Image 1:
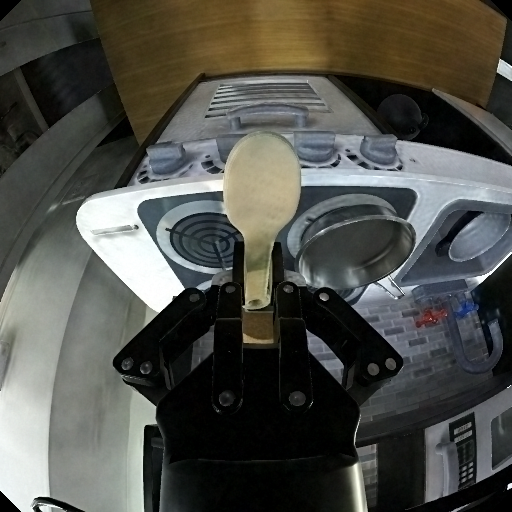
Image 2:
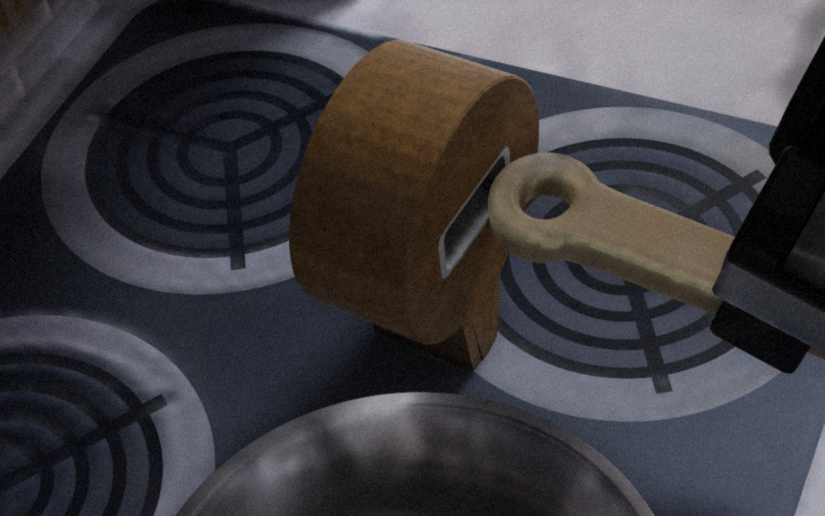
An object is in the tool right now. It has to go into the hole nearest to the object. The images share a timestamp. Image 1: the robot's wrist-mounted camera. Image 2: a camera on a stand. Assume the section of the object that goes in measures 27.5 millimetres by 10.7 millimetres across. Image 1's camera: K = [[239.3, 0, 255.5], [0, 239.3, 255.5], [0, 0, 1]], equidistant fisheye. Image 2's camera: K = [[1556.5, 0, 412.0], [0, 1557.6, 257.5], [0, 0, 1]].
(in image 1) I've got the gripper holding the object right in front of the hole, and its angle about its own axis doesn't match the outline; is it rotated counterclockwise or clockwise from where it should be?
It's rotated 7° counterclockwise from where it should be.
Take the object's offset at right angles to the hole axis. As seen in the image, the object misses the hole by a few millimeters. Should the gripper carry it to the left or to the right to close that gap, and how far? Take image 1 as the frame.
To the right, 8.6 mm
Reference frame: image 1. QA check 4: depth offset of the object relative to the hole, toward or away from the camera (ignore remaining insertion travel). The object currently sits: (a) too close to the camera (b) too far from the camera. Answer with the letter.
a
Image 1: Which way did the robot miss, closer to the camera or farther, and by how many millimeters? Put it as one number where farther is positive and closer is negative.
-1.9 mm
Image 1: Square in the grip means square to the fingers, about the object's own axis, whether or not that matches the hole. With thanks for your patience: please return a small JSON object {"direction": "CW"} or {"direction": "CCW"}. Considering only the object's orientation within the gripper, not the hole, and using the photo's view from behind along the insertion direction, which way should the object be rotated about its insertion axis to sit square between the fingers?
{"direction": "CW"}
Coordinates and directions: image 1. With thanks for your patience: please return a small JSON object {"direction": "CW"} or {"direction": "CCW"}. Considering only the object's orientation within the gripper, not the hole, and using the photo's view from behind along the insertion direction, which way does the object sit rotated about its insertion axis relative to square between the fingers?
{"direction": "CCW"}
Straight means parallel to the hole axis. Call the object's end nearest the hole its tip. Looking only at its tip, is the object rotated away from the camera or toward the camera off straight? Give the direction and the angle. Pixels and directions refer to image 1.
Toward the camera, 4°
